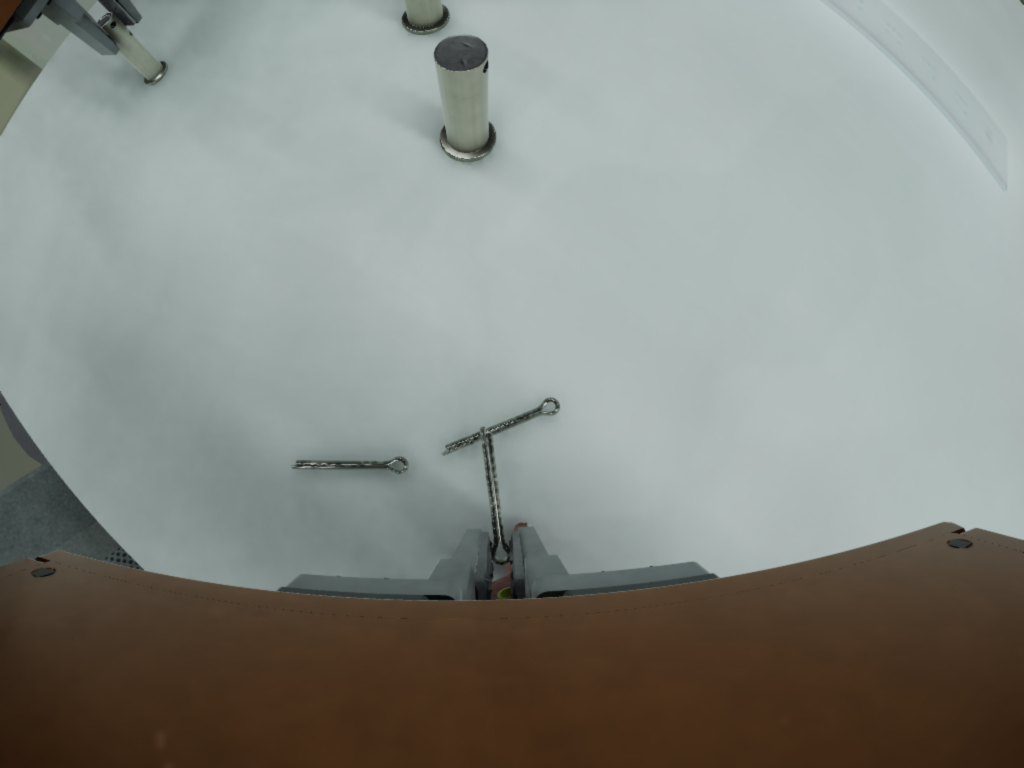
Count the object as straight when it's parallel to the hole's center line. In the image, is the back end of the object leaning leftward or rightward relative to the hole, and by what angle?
Rightward, 9.4°

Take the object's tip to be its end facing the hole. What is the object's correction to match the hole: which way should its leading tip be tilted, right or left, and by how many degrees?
Right, 9.4 degrees

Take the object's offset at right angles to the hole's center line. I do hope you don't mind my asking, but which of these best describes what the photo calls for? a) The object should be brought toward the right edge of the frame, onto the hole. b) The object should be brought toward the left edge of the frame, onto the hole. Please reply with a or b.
a

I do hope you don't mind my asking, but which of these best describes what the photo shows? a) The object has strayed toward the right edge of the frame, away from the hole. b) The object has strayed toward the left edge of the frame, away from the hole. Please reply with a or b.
b

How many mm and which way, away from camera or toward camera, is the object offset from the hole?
2.2 mm away from the camera.
